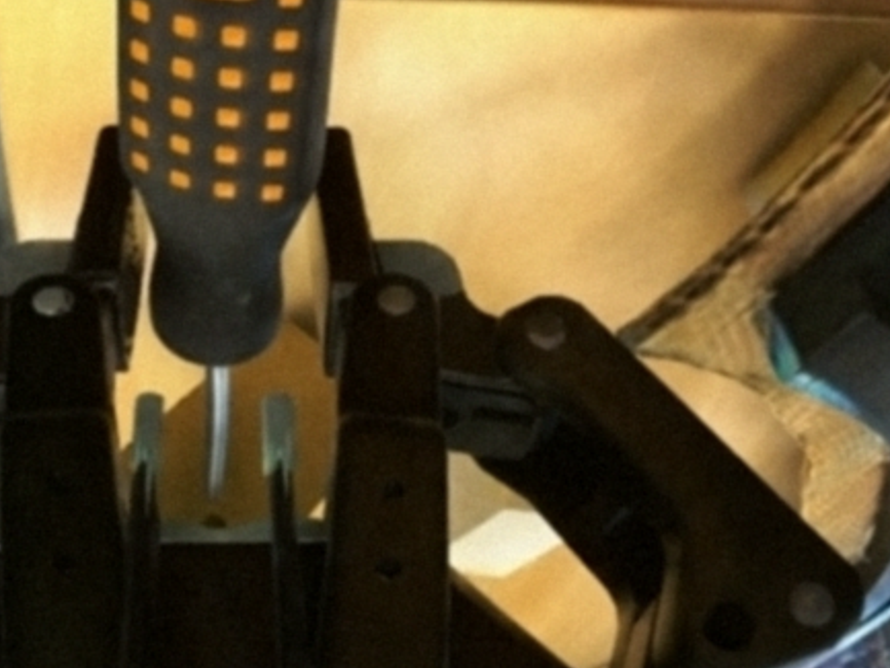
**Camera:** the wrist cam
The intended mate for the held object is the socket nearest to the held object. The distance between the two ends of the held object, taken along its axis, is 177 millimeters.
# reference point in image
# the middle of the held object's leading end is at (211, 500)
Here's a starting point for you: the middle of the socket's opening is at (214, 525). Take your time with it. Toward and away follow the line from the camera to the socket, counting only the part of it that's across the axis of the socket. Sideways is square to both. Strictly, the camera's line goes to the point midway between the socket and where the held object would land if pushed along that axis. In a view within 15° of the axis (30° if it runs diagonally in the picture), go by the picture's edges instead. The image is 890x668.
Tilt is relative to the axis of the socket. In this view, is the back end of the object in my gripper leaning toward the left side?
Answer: Yes

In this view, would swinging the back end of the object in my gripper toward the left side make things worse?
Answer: Yes

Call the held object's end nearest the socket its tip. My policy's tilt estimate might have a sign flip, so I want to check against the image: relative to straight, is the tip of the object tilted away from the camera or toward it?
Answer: The tip is tilted away from the camera.

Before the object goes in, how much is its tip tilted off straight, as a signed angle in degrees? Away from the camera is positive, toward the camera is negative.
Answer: +12°

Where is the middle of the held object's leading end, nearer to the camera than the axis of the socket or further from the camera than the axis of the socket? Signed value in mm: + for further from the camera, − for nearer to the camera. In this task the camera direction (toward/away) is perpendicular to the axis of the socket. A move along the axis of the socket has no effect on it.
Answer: 4

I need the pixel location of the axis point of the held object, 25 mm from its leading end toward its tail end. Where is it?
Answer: (213, 451)

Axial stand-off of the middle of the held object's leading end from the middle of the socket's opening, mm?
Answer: 2 mm

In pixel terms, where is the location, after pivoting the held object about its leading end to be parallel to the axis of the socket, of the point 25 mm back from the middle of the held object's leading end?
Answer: (252, 455)
